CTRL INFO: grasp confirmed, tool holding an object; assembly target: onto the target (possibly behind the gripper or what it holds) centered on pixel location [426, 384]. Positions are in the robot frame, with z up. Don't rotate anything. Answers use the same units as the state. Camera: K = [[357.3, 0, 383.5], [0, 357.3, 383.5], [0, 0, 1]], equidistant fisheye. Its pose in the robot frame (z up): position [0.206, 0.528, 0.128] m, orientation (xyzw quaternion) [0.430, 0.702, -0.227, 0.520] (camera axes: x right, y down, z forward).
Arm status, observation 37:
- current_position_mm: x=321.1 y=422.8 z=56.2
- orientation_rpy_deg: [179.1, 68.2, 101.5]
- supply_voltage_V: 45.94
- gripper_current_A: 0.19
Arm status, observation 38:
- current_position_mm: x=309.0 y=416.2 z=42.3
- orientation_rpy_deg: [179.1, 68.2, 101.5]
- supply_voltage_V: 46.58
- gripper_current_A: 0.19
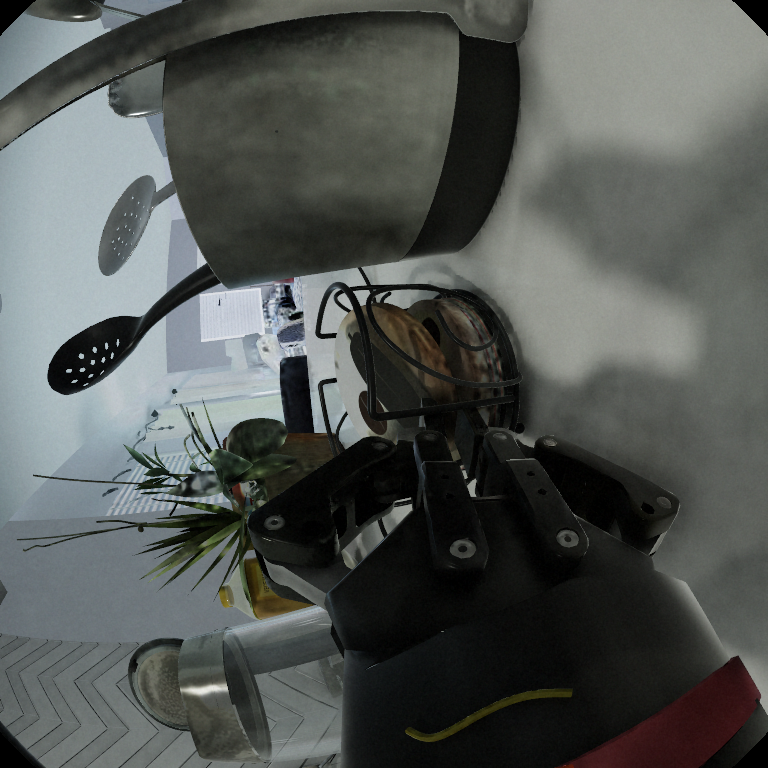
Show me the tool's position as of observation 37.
x=321.1 y=422.8 z=56.2

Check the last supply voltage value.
46.58 V
